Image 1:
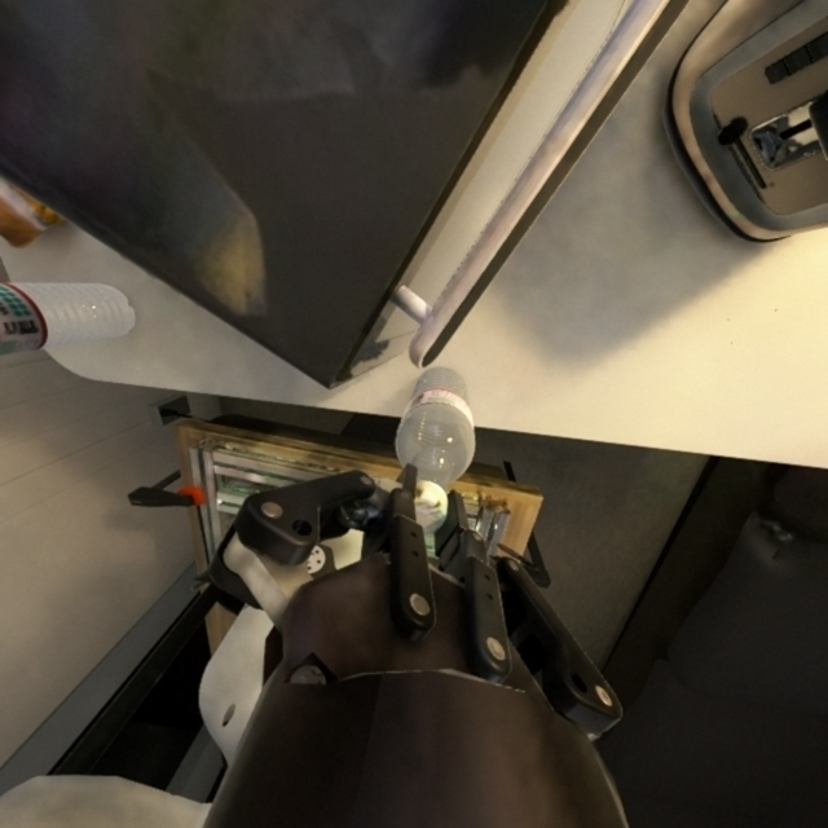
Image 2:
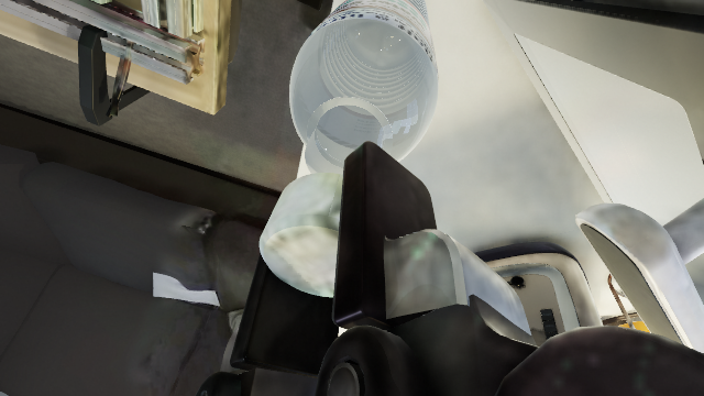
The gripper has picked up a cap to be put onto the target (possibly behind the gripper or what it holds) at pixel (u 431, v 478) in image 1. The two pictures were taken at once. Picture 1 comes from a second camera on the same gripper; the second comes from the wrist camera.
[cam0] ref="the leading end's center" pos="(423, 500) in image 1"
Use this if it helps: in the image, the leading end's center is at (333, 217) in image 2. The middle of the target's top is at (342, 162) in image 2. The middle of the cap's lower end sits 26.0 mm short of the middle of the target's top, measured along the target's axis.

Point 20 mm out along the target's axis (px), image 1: (428, 497)
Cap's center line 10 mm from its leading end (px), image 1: (421, 511)
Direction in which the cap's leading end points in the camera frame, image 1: [0.13, -0.36, 0.92]
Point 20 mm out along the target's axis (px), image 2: (328, 205)
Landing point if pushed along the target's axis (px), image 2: (351, 157)
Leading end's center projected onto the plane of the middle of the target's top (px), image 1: (427, 475)

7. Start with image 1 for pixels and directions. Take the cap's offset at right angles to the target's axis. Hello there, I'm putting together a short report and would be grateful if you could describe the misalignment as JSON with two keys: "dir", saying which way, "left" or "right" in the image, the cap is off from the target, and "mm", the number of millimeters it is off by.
{"dir": "left", "mm": 2.8}

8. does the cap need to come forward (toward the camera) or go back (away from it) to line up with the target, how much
back, 2.1 mm

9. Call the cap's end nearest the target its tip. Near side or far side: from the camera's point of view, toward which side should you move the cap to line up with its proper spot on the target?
Far side

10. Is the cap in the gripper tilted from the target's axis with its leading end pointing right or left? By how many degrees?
Right, 1 degree

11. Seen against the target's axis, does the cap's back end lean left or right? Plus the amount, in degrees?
Left, 1 degree
